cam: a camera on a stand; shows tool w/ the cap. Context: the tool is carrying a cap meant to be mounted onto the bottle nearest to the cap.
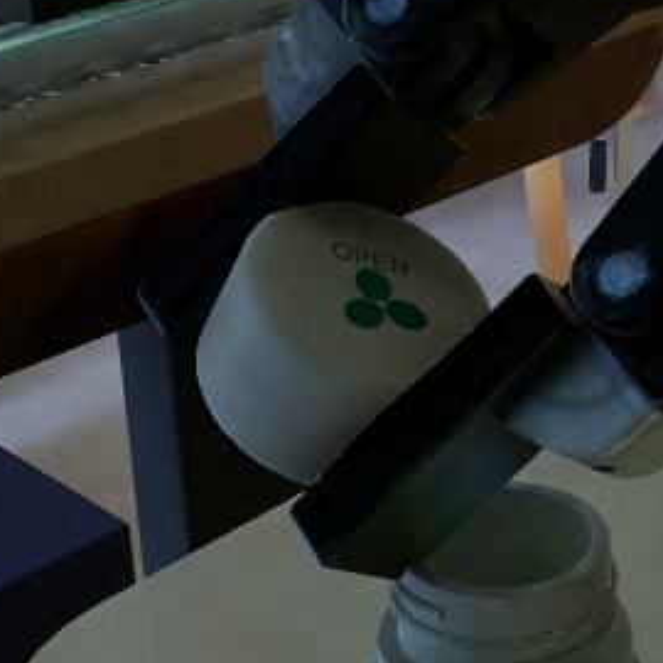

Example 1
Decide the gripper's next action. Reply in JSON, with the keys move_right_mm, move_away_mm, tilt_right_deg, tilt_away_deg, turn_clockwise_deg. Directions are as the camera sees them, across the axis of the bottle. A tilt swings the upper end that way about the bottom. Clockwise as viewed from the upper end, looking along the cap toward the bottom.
{"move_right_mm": 20.0, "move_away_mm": -5.4, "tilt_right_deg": -24, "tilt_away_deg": 18, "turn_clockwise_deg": 0}
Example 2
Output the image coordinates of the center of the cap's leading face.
(319, 395)
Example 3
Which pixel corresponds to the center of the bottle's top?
(501, 536)
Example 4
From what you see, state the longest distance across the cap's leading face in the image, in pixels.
264 px
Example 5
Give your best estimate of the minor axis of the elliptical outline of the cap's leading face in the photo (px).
179 px
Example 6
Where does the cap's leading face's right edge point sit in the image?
(441, 425)
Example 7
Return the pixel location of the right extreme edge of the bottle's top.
(611, 530)
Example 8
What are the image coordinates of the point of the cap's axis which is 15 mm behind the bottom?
(367, 305)
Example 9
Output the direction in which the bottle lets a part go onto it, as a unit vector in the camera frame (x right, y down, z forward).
[0.03, 0.91, 0.41]
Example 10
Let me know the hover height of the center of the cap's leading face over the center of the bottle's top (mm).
16.6 mm
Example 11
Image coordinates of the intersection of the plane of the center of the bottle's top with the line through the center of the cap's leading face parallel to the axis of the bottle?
(327, 520)
